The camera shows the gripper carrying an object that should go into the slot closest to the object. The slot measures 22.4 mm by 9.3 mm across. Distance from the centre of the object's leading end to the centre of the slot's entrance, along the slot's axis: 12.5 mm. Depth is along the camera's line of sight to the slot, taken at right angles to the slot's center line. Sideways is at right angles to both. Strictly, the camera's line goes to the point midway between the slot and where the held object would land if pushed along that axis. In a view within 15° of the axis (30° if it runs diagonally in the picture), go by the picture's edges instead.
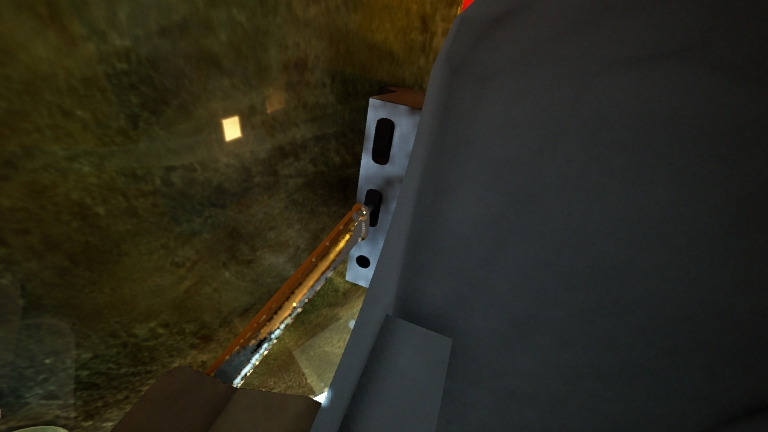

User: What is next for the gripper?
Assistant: Tilt the object's rear end 14° nearer to the camera, pivoting on its leading end. Twist it 2° clockwise, as seen from its rear end. Then slide it straight in.
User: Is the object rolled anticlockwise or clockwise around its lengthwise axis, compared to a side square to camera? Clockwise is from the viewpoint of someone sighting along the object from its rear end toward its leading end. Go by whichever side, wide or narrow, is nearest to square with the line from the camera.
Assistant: anticlockwise
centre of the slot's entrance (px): (371, 208)
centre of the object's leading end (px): (363, 218)
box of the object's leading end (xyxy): [357, 203, 370, 232]
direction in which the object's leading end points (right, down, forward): [0.43, -0.55, 0.72]
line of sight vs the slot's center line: 31°
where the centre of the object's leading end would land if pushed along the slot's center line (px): (372, 208)
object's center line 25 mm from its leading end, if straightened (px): (342, 242)
